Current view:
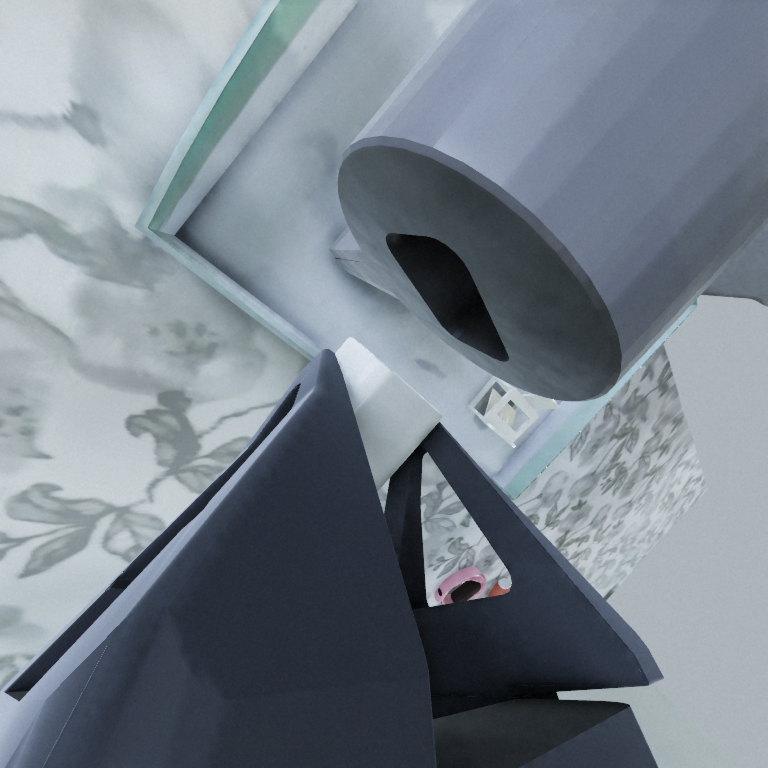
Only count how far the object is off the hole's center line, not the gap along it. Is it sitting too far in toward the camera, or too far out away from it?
Too far out away from it
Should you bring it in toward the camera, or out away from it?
In toward the camera
